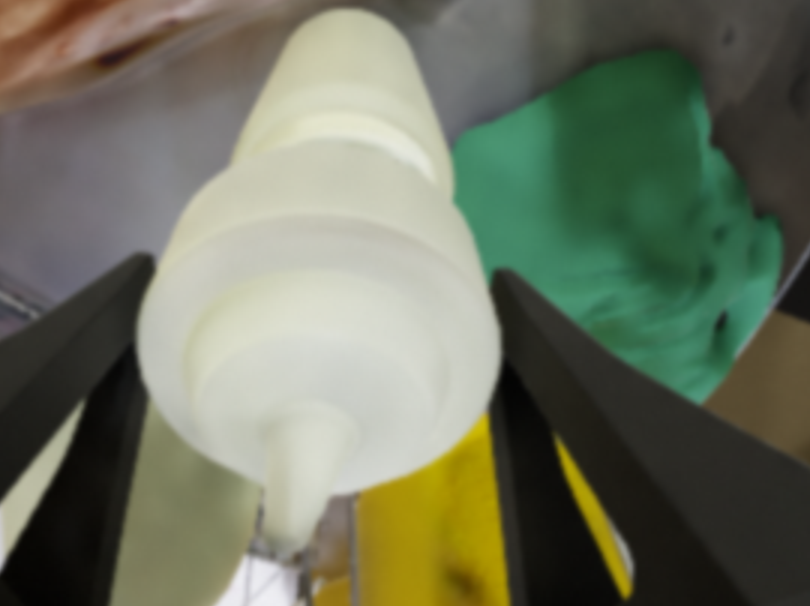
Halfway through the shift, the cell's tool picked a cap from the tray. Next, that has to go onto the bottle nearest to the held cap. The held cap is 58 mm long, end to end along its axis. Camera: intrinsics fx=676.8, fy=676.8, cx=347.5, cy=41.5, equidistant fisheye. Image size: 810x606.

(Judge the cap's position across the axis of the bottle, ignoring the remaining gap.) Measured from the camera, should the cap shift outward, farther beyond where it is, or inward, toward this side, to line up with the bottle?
Outward

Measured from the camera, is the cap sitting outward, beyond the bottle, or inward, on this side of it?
Inward

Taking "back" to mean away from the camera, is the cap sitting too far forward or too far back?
too far forward

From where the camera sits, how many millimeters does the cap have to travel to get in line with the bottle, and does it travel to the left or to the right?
2.4 mm, to the right

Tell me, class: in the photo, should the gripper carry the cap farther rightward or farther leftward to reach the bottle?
It should carry it farther rightward.
